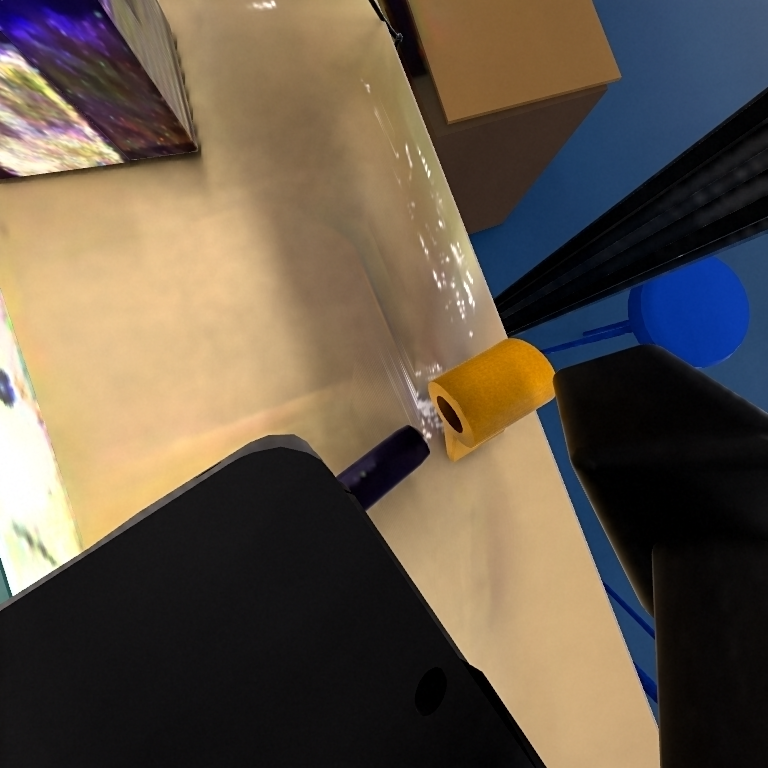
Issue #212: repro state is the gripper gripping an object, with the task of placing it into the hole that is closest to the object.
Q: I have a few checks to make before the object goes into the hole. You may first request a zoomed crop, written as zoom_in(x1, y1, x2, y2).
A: zoom_in(320, 350, 520, 550)
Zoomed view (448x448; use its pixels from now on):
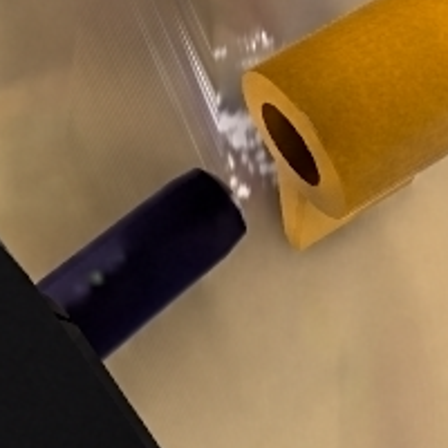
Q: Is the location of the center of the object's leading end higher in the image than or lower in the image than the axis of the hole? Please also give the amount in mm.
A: lower, 3.1 mm
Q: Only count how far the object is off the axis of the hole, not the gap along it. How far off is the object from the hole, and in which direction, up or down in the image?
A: 3.1 mm down
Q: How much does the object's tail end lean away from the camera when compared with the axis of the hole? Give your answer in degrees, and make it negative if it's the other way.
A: -8
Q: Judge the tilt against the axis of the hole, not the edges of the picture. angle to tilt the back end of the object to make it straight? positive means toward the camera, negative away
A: -8°
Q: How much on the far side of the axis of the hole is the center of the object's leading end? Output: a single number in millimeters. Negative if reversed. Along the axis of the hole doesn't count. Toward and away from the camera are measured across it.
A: -1.6
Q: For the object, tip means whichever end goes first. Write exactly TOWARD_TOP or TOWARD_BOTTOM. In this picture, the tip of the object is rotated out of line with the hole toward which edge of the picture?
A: TOWARD_TOP
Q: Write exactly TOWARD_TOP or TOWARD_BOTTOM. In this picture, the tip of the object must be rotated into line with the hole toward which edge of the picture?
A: TOWARD_BOTTOM
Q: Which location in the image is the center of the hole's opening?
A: (288, 143)
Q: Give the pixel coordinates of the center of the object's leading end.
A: (226, 195)
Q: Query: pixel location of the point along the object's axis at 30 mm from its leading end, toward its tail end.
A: (128, 271)
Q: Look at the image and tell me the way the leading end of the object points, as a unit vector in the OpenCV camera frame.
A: [0.81, -0.53, 0.27]
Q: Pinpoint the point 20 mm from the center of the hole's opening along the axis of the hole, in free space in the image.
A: (222, 182)
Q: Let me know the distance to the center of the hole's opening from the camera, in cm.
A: 13.6 cm
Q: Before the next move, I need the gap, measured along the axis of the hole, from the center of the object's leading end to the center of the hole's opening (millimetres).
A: 20.9 mm
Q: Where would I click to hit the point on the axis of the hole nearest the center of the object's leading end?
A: (219, 184)
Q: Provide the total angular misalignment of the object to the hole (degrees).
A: 11 degrees
